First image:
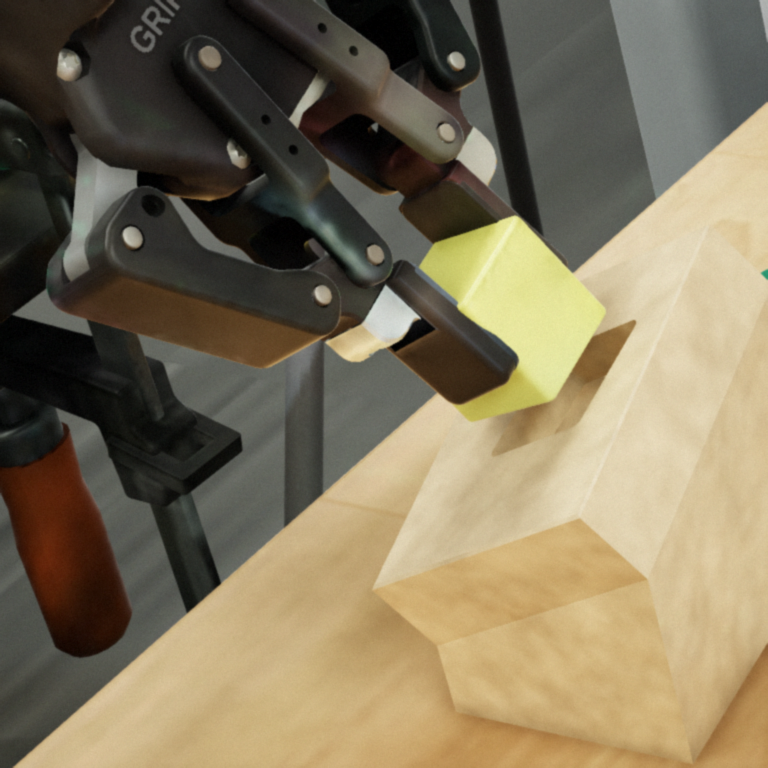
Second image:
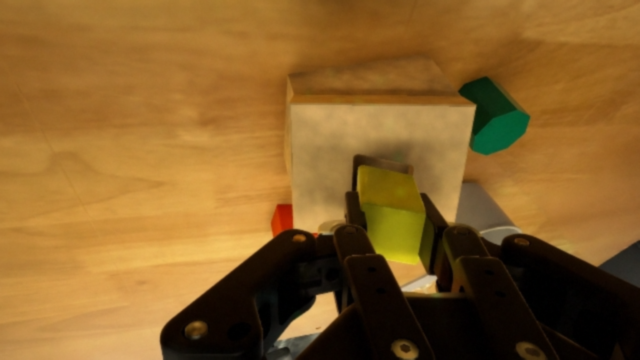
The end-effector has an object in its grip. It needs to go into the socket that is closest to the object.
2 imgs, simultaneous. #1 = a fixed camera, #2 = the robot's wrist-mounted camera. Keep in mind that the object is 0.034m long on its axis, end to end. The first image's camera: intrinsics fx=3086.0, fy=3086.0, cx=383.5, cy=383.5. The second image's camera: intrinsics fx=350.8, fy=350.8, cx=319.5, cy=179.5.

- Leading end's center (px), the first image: (538, 367)
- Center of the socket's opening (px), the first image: (563, 388)
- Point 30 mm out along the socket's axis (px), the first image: (475, 307)
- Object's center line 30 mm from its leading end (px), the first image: (458, 283)
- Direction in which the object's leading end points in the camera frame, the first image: [0.64, 0.64, 0.43]
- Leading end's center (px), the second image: (383, 193)
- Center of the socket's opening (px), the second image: (381, 187)
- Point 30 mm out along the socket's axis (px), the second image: (389, 215)
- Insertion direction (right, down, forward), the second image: [0.04, -0.41, 0.91]
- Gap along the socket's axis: 8.3 mm
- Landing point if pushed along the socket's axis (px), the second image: (381, 186)
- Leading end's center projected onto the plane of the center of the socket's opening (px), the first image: (562, 389)

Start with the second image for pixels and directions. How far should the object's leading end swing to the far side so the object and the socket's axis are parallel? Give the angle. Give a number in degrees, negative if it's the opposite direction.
+5

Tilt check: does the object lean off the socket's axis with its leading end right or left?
Right

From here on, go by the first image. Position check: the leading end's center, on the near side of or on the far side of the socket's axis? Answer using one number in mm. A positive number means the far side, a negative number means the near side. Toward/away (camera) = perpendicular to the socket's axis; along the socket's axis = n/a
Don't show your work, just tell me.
+0.1

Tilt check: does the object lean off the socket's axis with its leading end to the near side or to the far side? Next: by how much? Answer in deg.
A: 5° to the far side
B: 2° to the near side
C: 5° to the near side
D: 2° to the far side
A

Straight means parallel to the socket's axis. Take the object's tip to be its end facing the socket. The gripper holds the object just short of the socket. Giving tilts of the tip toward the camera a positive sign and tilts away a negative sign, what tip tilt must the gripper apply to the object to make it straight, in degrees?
+5°
